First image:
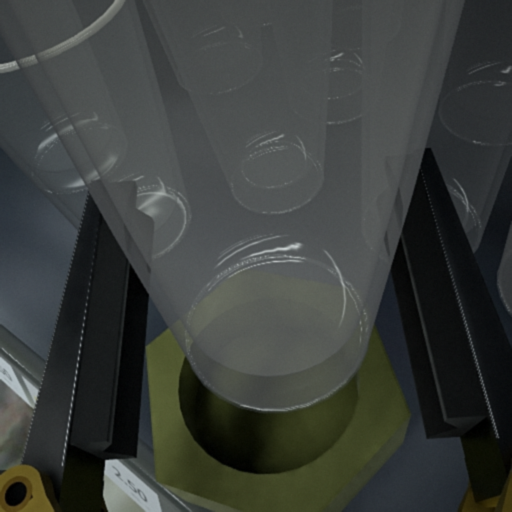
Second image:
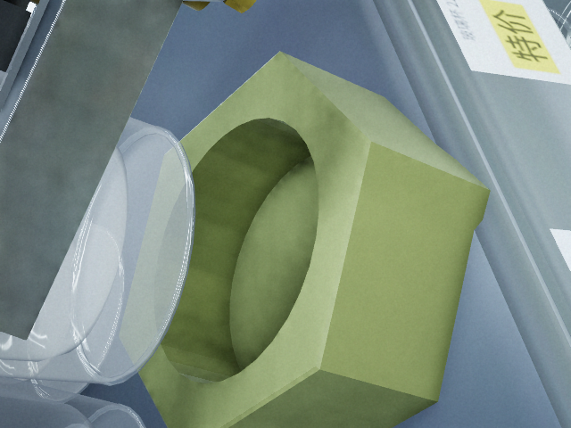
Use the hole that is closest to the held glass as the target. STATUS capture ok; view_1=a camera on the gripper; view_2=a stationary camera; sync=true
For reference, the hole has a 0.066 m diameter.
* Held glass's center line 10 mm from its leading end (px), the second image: [96, 247]
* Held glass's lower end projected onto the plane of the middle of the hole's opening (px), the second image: [205, 277]
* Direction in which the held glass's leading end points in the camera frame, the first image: [0.10, 0.65, 0.76]
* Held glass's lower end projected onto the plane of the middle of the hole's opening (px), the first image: [282, 352]
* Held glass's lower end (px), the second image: [135, 256]

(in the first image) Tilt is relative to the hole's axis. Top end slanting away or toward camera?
away
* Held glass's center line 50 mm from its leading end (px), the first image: [262, 224]

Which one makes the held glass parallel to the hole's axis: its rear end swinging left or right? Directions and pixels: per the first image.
Left

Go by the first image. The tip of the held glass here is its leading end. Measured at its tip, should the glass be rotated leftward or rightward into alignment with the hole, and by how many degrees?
Rightward, 5°
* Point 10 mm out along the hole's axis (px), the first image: [262, 365]

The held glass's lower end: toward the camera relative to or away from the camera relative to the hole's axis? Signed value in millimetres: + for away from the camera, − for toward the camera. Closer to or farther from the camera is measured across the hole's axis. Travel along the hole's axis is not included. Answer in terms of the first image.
7

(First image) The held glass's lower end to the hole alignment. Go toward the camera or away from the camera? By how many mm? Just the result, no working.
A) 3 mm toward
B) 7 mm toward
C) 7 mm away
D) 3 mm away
B
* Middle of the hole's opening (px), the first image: [266, 376]
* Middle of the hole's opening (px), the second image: [230, 248]
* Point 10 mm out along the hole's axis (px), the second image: [196, 237]
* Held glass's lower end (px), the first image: [275, 327]

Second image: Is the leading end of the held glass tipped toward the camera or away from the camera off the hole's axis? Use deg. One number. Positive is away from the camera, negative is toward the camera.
-4

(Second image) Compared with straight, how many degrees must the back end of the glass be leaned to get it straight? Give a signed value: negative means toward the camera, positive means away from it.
-4°
